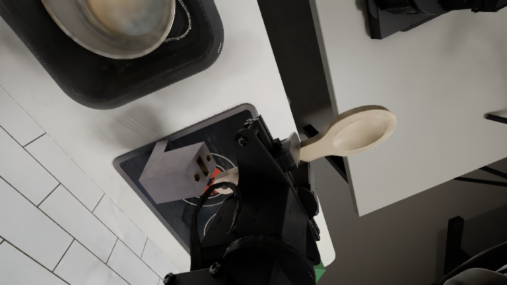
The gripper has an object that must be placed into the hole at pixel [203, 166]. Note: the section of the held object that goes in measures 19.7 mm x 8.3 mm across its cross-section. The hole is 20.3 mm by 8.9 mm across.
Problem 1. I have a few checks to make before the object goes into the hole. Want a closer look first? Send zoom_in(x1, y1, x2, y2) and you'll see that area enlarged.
zoom_in(160, 130, 280, 250)
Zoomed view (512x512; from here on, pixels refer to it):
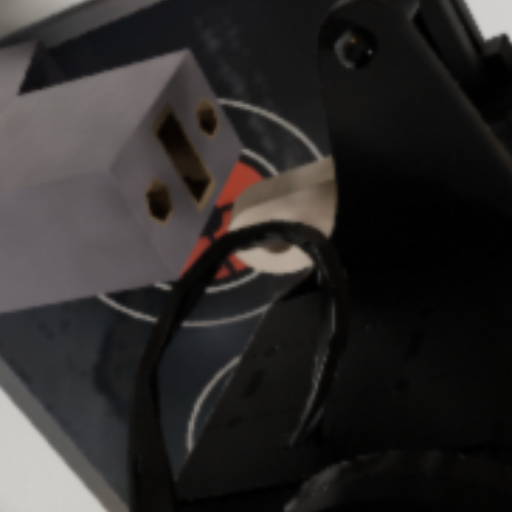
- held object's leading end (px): (237, 242)
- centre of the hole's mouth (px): (184, 157)
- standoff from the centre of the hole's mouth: 13 mm
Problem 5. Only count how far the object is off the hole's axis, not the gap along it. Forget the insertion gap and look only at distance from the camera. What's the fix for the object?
Move it away from the camera.
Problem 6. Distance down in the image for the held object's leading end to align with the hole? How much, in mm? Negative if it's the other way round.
-20
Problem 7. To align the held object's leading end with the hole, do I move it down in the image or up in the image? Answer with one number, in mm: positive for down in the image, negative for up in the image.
-20
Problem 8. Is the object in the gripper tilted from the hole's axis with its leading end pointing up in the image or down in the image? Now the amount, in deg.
8.9 degrees down
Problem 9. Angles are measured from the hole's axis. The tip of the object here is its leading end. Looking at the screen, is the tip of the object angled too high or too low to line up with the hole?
Too low
